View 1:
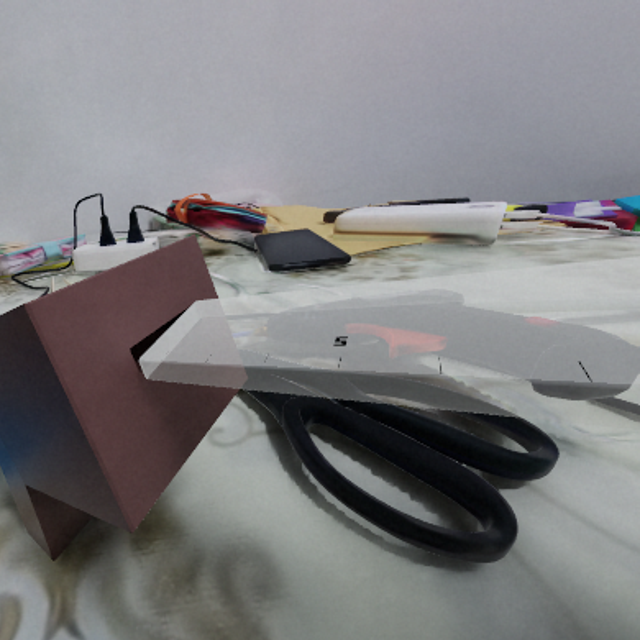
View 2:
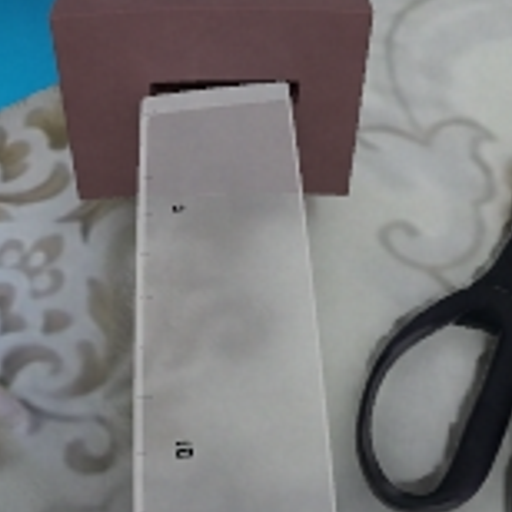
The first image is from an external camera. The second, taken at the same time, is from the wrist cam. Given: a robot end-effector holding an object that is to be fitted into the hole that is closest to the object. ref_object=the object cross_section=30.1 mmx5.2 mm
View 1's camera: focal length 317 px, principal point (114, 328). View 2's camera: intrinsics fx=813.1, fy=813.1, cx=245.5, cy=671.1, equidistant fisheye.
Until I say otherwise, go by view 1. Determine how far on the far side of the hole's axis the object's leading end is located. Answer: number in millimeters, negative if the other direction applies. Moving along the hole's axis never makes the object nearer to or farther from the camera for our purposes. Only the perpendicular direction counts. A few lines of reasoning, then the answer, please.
View 1: leading end at (172, 335), hole at (171, 333)
View 2: leading end at (215, 96), hole at (224, 92)
Let g be the gap along the axis, d the offset away from view 1's camera, and s the offset downward in view 1
s ≈ 0.7 mm
In view 1 it looks 0.3 mm out along the axis: 0.79 g + 0.61 d = 0.3
In view 2 it looks -1.9 mm across the axis (right is positive): 0.95 d - 0.32 s = -1.9
Solving: g = 1.7 mm, d = -1.8 mm
So: -1.8

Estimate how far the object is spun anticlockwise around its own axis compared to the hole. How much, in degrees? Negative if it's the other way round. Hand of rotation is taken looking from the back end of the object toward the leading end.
7

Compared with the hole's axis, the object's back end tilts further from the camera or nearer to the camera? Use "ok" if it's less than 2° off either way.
Further

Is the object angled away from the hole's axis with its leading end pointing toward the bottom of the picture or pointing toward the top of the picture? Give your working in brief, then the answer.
Leading end at (172, 335)
50 mm back along its center line: (473, 330)
If it were straight, that would be at (469, 284)
The difference has a component of 48.6 px toward the bottom of the picture
At about 7.34 px/mm, that's 48.6 / 7.34 = 6.6 mm
Its back end leans asin(6.6 / 50) = 8° that way, so its leading end points toward the top of the picture
So: Up
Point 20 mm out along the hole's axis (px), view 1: (245, 319)
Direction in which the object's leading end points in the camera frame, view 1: [-0.72, 0.03, 0.69]
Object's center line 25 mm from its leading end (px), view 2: (219, 174)
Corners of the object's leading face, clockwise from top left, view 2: (141, 97), (287, 80), (289, 98), (146, 114)
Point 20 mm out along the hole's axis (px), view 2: (225, 141)
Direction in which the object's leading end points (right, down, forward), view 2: [-0.05, -0.98, 0.18]
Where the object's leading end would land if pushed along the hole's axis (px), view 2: (215, 92)
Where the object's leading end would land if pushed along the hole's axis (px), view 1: (167, 336)

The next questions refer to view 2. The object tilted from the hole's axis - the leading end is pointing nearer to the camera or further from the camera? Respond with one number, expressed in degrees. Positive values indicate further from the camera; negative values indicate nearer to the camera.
-8

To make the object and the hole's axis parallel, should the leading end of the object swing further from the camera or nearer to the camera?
Further
